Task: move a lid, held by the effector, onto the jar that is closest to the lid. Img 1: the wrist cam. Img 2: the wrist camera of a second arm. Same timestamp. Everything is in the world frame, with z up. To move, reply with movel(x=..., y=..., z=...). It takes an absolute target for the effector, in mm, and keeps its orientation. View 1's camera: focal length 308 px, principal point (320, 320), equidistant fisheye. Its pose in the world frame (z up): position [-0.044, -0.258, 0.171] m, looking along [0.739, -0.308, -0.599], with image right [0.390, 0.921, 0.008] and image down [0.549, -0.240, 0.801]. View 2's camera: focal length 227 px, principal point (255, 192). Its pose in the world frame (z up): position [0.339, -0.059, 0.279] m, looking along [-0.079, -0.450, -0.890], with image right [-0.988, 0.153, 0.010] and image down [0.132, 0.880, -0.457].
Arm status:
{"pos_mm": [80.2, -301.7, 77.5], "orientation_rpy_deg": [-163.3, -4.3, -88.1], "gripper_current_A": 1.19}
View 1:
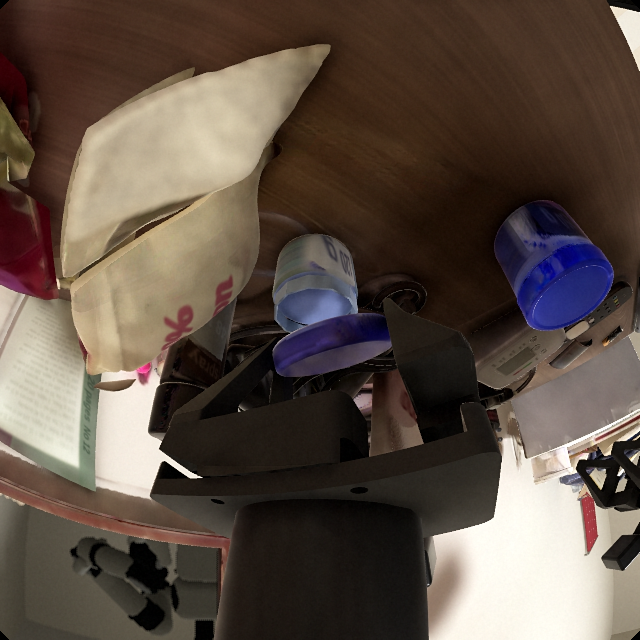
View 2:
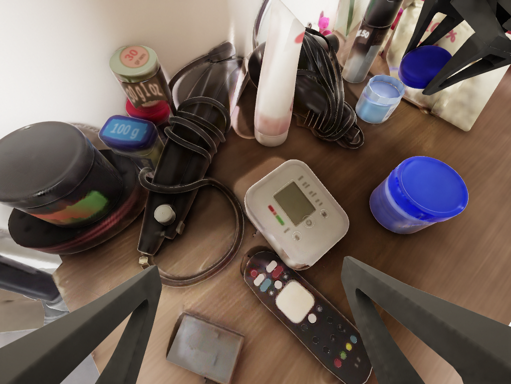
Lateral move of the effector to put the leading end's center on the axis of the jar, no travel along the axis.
movel(x=103.8, y=-320.7, z=77.5)
